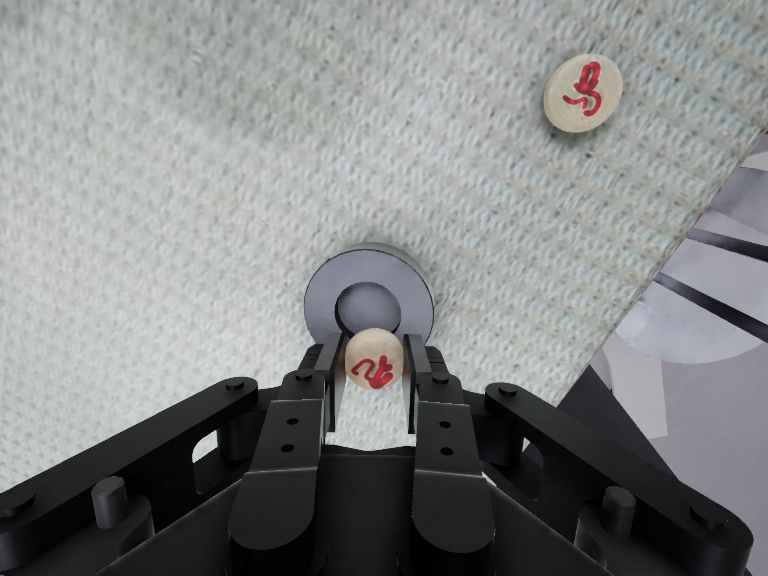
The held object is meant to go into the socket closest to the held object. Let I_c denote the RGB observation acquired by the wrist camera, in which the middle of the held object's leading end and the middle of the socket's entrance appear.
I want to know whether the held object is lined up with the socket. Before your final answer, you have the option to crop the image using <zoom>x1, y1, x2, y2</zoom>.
<zoom>280, 240, 500, 460</zoom>
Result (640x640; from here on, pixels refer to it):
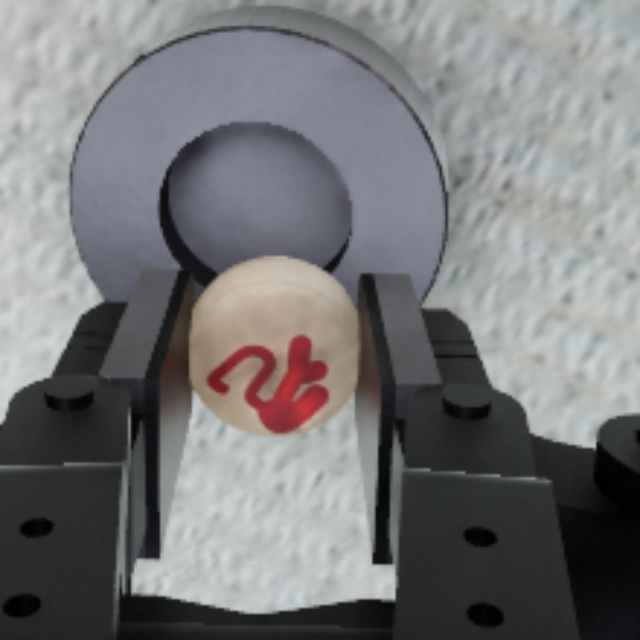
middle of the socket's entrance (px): (254, 215)
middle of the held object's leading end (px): (275, 327)
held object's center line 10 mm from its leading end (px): (274, 363)
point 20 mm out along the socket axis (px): (230, 272)
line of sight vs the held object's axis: 29°
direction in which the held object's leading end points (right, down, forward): [0.00, -0.33, 0.94]
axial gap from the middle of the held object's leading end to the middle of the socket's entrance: 7 mm
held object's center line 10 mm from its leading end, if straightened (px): (265, 361)
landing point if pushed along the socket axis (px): (282, 304)
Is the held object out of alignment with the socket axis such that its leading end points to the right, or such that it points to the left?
left
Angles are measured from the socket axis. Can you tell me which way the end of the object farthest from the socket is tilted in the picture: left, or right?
Right
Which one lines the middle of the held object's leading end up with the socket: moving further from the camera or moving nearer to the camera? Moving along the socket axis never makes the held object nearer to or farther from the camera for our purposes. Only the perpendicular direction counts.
nearer
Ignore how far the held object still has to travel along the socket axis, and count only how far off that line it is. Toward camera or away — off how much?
12 mm away from the camera.
